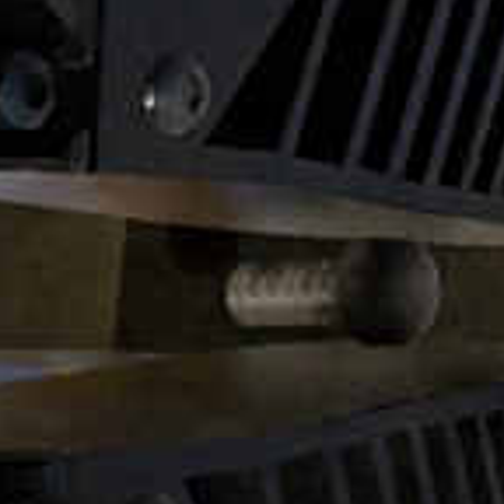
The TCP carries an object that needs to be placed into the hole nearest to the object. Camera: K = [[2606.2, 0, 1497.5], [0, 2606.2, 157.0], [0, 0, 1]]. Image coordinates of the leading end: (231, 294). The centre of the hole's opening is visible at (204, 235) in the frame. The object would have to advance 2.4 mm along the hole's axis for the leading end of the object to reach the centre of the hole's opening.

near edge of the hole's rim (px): (167, 235)
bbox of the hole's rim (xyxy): [168, 191, 240, 279]
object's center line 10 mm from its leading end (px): (341, 291)
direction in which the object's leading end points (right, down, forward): [-0.94, 0.04, 0.35]
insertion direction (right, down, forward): [-0.93, 0.02, 0.36]
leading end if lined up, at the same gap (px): (230, 235)
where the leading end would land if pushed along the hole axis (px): (205, 294)

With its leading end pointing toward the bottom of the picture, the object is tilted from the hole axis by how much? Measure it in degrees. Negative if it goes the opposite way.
1

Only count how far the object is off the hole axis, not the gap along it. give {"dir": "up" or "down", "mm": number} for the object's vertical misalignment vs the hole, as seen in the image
{"dir": "down", "mm": 4}
